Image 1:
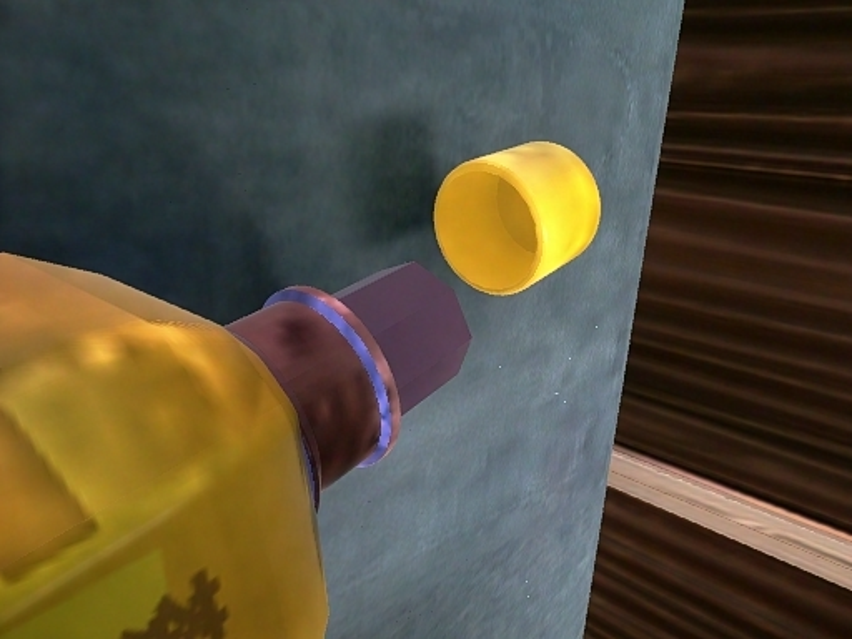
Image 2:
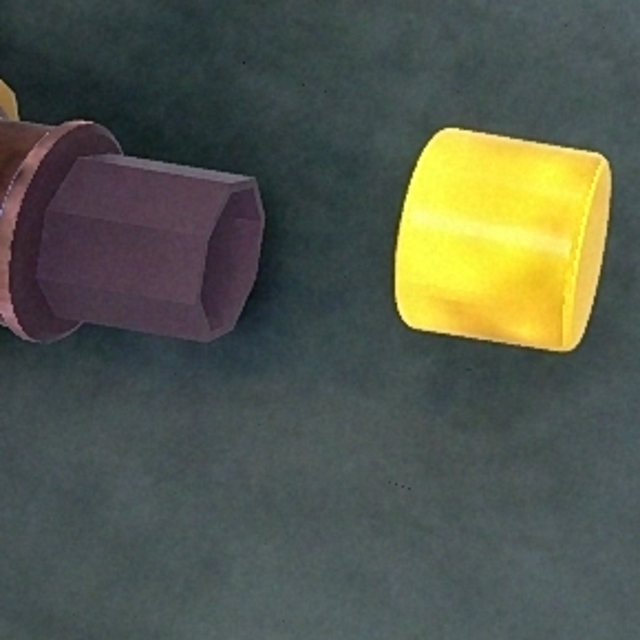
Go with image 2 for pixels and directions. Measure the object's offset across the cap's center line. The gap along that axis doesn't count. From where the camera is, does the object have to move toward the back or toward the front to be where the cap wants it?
back
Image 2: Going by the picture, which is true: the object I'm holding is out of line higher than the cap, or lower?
lower
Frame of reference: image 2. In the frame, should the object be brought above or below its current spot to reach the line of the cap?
Above
